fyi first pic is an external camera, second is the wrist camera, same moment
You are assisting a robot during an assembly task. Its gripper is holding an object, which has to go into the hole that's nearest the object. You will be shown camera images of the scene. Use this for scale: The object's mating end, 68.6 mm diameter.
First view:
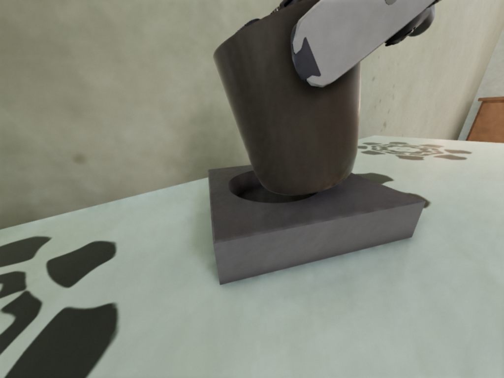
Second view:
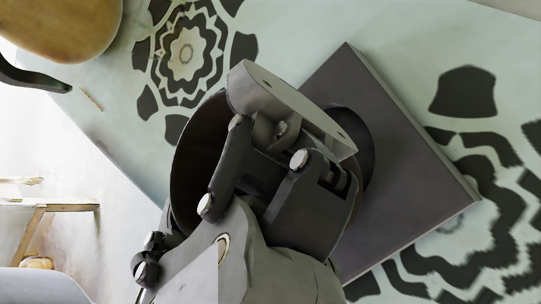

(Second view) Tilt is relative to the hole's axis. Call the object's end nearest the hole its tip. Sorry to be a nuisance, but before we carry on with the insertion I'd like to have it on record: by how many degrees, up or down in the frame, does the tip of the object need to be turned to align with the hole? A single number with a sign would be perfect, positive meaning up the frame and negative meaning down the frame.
+11°

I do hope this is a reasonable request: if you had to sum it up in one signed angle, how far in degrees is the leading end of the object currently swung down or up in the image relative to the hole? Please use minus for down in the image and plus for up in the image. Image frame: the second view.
-11°

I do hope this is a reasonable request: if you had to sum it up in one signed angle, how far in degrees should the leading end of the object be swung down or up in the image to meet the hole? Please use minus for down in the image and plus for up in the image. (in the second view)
+11°

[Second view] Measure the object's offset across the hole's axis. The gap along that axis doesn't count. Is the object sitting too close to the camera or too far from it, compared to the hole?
Too close

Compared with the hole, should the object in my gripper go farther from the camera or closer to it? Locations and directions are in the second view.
It should go farther from the camera.

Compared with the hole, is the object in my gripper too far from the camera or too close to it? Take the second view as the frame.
It's too close to the camera.

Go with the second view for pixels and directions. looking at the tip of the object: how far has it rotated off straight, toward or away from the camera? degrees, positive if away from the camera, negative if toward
-11°

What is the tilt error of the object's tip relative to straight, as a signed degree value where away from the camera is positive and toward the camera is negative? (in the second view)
-11°

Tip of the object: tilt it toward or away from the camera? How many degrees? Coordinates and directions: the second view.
Away, 11°

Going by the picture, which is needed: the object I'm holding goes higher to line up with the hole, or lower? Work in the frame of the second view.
higher

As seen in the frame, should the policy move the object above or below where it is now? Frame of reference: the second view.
Above

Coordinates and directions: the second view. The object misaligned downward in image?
Yes
